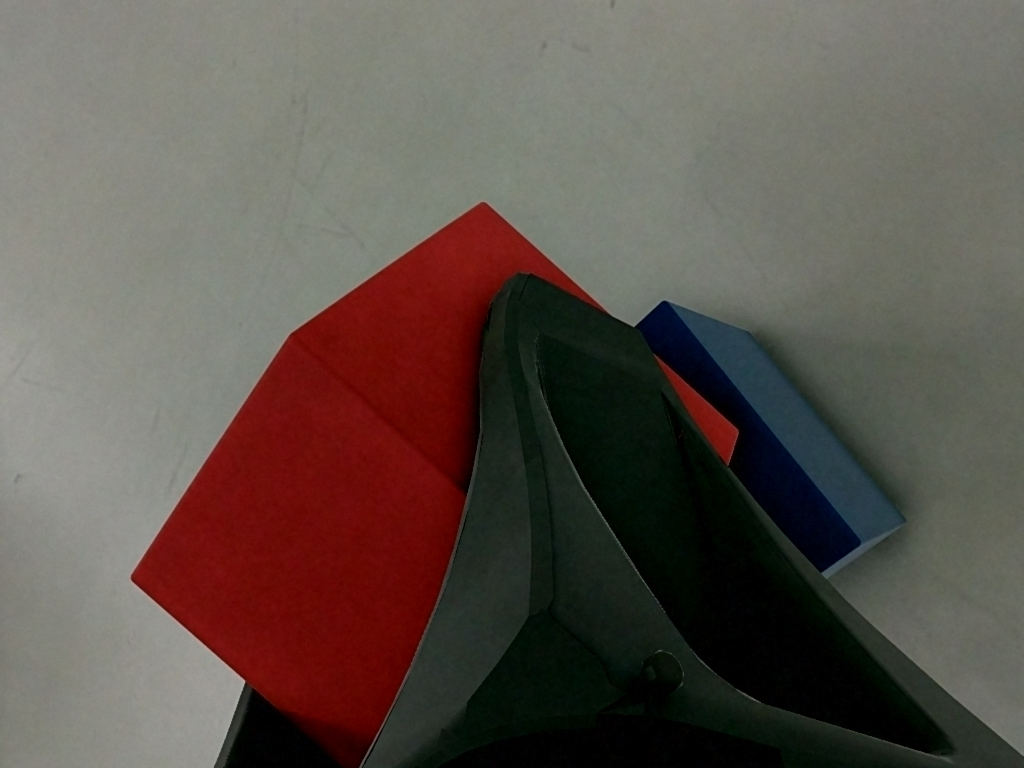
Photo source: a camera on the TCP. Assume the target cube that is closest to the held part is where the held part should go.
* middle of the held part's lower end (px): [515, 416]
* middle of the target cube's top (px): [641, 506]
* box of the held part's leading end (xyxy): [328, 197, 741, 594]
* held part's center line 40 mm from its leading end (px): [399, 566]
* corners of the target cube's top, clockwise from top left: [466, 477], [663, 295], [864, 544], [620, 718]
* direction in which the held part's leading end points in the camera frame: [0.36, -0.43, 0.83]
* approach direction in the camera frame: [0.52, 0.06, 0.86]
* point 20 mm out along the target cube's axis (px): [588, 514]
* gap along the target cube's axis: 19 mm
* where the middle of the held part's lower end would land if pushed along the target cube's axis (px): [569, 418]
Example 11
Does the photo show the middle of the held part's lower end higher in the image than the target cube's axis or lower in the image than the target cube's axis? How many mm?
higher, 16 mm
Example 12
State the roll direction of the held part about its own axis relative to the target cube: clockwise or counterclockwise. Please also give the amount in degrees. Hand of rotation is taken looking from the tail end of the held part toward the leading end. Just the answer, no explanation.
counterclockwise, 1 degree
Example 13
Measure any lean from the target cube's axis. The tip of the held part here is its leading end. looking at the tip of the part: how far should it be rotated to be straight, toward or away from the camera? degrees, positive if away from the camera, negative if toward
-5°
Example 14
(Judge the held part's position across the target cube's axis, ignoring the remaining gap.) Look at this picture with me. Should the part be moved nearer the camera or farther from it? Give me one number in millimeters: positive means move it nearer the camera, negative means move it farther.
+13 mm
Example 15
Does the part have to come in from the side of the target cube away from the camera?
Yes
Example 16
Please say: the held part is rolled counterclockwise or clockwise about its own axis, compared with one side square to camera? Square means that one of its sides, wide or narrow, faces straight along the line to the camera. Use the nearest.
clockwise
